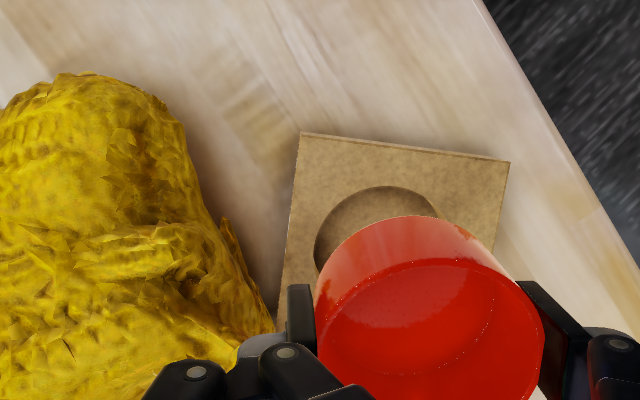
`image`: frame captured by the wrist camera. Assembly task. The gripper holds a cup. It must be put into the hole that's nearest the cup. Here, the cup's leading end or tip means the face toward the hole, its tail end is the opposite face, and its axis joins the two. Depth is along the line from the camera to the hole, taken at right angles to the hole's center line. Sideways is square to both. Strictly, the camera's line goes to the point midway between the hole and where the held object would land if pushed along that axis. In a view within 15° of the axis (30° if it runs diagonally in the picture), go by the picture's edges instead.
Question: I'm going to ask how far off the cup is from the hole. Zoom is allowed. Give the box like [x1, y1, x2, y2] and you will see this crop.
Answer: [200, 60, 540, 400]
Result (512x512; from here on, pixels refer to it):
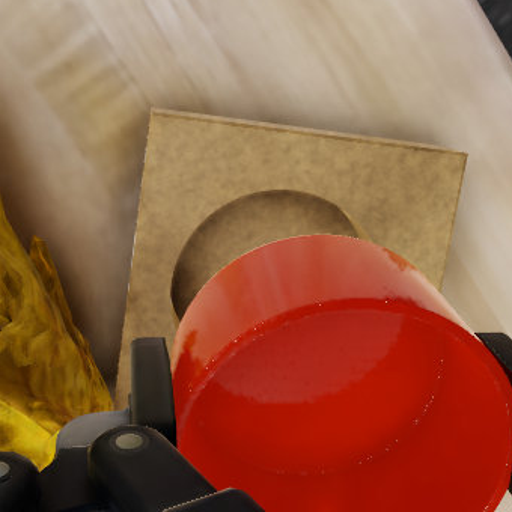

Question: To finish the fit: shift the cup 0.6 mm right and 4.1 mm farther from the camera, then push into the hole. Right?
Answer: Not yet. Tilt the cup's tail end 5.2° right and 8.3° closer to the camera, pivoting on its leading end. Then make that move, and guide it straight in.

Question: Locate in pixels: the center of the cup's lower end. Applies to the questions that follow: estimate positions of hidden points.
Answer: [310, 360]

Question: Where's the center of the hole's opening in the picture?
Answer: [277, 295]

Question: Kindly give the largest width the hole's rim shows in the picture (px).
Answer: 215 px

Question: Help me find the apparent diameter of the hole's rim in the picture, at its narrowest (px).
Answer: 204 px

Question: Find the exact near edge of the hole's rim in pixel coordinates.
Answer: [227, 203]

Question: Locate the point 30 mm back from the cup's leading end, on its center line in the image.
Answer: [340, 447]

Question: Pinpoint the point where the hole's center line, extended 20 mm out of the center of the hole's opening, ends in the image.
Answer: [289, 317]

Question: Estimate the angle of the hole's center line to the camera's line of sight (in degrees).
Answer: 18.8°

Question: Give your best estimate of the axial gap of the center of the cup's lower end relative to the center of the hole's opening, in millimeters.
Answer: 60.1 mm

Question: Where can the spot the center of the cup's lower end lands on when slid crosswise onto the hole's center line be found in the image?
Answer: [321, 374]
